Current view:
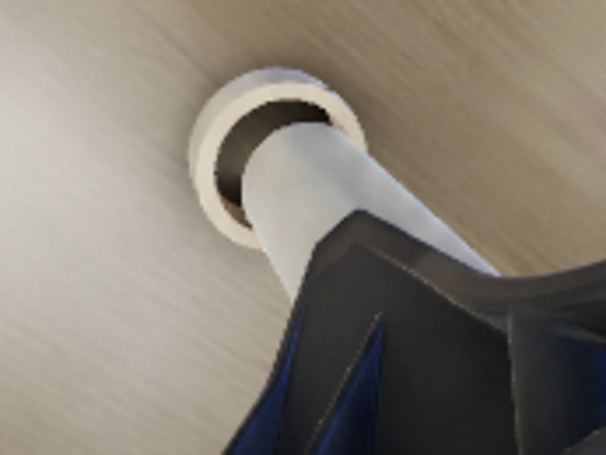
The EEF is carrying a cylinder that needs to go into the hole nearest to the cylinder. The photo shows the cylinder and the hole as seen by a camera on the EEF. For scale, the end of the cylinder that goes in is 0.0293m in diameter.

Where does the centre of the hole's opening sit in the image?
(284, 167)
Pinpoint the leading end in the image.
(303, 184)
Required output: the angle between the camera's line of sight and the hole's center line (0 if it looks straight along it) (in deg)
23
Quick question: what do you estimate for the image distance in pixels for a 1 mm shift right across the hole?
4.2
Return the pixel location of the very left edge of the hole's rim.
(214, 175)
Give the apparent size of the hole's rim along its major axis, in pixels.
144
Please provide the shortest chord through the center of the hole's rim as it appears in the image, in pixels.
128
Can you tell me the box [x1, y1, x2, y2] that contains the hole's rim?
[214, 99, 351, 234]
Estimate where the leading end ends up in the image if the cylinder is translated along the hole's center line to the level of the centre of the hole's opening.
(299, 177)
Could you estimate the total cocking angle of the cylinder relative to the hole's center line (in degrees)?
3
